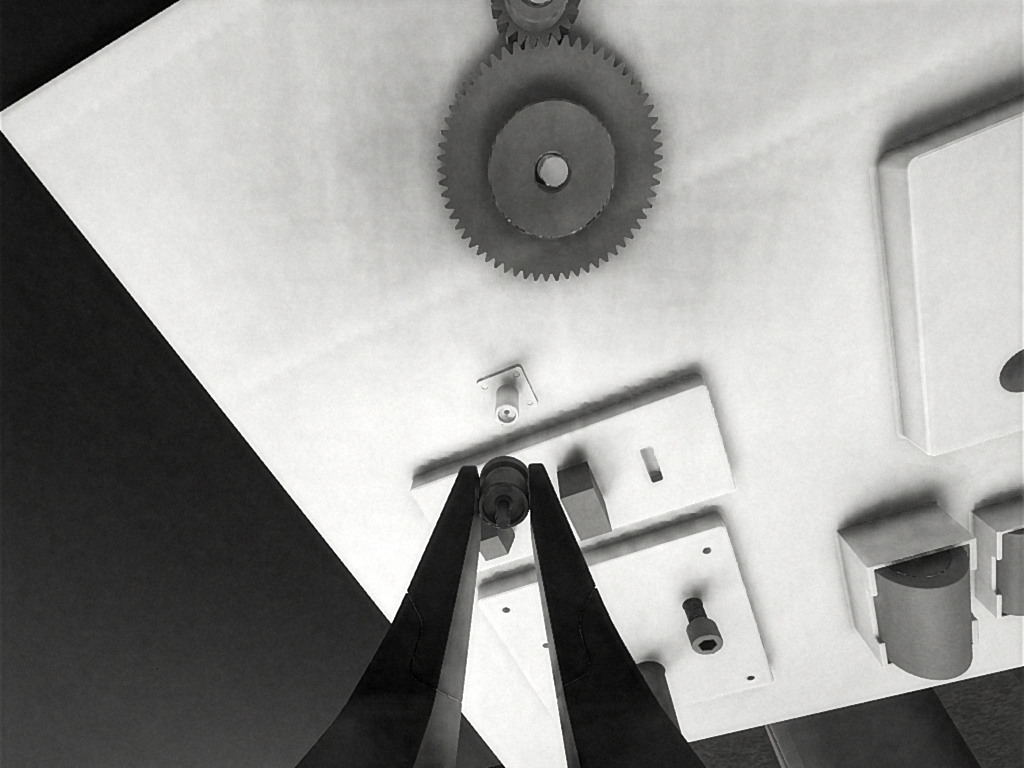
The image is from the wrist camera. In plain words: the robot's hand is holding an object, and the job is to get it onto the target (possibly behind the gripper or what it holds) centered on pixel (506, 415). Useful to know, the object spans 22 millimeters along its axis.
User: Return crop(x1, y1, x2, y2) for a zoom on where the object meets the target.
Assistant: crop(390, 380, 590, 580)
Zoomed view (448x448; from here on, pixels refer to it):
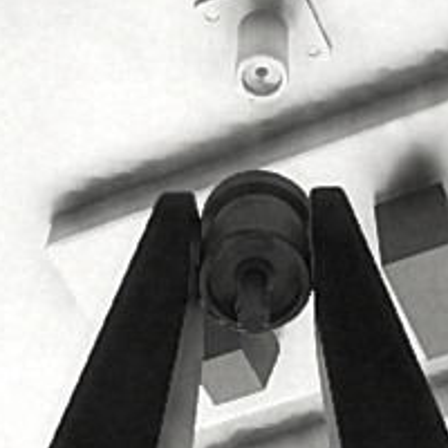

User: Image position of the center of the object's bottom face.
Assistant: (258, 220)

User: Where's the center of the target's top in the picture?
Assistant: (261, 79)

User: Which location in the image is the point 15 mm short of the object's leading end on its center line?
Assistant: (254, 283)

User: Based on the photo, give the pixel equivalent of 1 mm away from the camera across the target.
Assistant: 5.8

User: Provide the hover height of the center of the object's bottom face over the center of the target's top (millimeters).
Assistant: 29

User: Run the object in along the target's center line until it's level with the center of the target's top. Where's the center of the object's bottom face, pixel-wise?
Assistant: (261, 101)

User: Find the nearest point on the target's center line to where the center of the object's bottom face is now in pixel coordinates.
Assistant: (258, 195)

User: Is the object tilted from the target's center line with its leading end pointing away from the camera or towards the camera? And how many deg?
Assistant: 9° away

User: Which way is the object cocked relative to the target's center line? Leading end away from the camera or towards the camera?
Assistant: away

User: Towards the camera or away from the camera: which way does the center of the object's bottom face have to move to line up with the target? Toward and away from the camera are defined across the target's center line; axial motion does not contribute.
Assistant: towards
